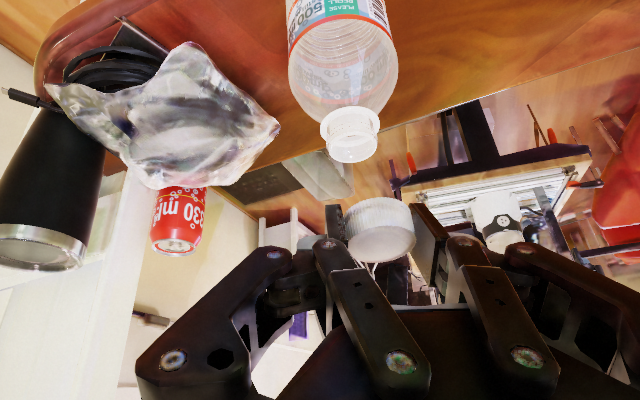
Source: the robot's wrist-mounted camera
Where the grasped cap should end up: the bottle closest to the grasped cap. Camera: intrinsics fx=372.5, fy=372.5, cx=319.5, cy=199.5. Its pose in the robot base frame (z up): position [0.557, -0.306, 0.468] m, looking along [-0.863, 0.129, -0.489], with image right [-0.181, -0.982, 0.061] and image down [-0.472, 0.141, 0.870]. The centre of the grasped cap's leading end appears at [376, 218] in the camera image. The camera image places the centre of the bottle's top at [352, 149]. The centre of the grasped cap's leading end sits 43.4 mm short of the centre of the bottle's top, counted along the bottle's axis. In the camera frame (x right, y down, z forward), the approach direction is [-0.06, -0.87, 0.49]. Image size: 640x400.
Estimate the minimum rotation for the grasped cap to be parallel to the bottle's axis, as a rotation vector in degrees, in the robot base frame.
[-2, -10, 0]
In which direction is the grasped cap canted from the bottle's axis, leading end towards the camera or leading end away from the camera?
Away
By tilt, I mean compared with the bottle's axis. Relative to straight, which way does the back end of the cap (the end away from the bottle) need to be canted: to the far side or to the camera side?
Far side
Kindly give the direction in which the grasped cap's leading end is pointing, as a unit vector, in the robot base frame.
[-0.17, 0.03, -0.98]
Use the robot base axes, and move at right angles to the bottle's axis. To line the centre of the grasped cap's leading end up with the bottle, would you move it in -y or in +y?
+y
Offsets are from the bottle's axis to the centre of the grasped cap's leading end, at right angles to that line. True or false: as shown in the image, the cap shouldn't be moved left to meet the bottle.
False
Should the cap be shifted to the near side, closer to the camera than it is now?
No
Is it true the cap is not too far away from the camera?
Yes
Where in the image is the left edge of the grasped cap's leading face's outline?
[342, 223]
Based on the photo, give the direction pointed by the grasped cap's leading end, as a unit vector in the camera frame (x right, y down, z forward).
[-0.05, -0.77, 0.64]
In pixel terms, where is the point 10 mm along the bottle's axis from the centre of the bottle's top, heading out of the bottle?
[354, 165]
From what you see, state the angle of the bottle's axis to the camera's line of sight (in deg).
54 degrees
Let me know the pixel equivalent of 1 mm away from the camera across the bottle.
1.2
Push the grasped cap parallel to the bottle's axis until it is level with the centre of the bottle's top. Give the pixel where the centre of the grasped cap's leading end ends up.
[364, 141]
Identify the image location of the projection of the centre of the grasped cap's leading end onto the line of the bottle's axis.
[362, 224]
